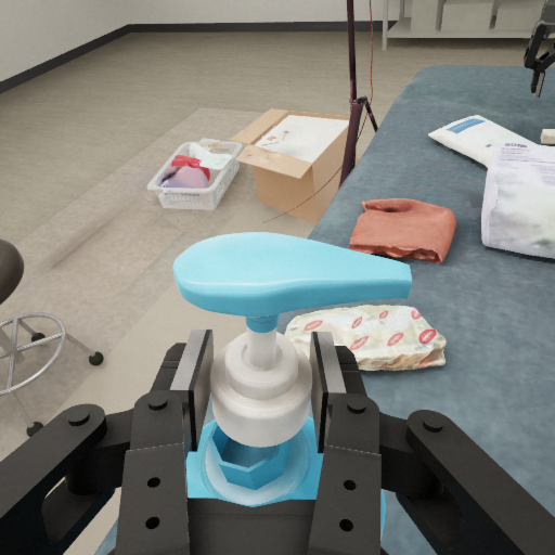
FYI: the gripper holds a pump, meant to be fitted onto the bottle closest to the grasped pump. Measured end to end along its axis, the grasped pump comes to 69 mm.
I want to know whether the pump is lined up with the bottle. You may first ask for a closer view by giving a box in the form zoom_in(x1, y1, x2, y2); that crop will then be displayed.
zoom_in(70, 210, 400, 540)
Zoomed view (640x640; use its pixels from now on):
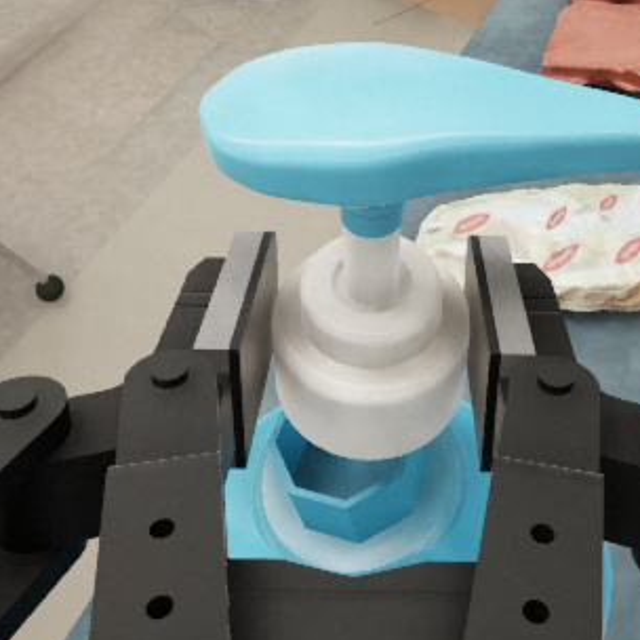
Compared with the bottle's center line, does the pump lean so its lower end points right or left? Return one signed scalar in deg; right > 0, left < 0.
-9
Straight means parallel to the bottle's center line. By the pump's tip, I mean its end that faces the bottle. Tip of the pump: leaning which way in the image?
Left
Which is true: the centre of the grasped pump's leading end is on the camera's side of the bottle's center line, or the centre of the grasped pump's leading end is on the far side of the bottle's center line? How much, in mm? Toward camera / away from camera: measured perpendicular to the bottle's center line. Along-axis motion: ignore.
far side, 2 mm
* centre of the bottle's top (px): (343, 432)
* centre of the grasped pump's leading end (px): (370, 371)
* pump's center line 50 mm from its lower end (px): (372, 183)
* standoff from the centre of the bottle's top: 13 mm
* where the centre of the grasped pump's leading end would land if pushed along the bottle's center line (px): (380, 407)
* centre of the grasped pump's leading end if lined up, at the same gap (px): (331, 396)
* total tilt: 9°
